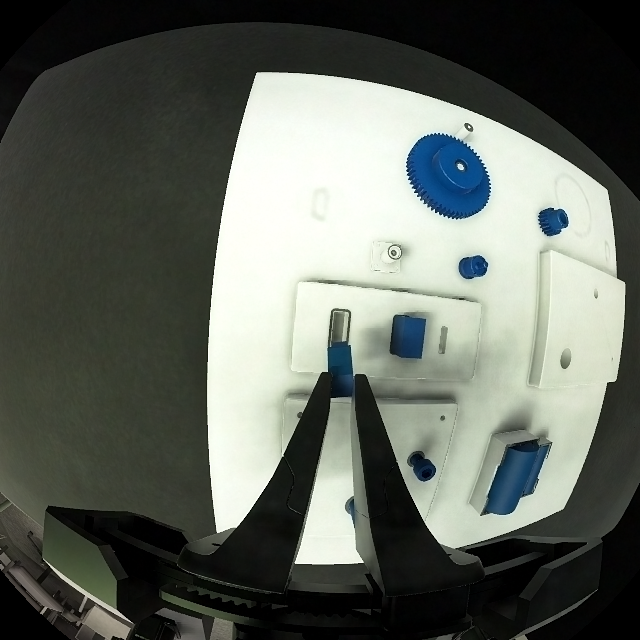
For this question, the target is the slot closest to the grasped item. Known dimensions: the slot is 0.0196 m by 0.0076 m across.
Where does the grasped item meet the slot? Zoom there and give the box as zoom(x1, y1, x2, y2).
zoom(250, 270, 400, 420)
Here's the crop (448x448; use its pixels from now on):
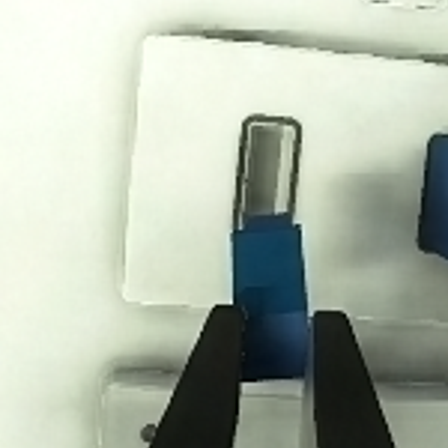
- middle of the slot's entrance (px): [267, 179]
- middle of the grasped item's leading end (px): [273, 269]
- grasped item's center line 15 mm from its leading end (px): [273, 311]
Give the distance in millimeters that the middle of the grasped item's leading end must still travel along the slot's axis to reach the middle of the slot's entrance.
Unclear from nearly end-on: probably 19 to 36 mm. A side view would help.
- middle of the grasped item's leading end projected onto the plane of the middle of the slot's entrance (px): [254, 243]
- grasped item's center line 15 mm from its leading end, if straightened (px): [288, 289]
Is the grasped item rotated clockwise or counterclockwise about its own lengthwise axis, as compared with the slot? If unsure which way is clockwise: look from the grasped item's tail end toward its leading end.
counterclockwise
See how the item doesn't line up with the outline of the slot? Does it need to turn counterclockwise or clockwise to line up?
clockwise
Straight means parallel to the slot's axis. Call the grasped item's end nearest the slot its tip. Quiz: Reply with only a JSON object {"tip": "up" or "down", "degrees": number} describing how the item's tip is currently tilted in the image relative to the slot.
{"tip": "up", "degrees": 12}
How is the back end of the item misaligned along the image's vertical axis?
Tilted down
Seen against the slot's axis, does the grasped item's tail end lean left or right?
left
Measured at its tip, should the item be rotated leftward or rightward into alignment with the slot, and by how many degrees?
Leftward, 7°
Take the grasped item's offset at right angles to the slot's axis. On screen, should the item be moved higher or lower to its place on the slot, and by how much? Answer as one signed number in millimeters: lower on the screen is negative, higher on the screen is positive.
+11.8 mm
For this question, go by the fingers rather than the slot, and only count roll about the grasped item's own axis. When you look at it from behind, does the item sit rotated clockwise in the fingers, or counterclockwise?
counterclockwise
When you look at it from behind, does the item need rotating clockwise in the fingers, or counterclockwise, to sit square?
clockwise
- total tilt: 14°
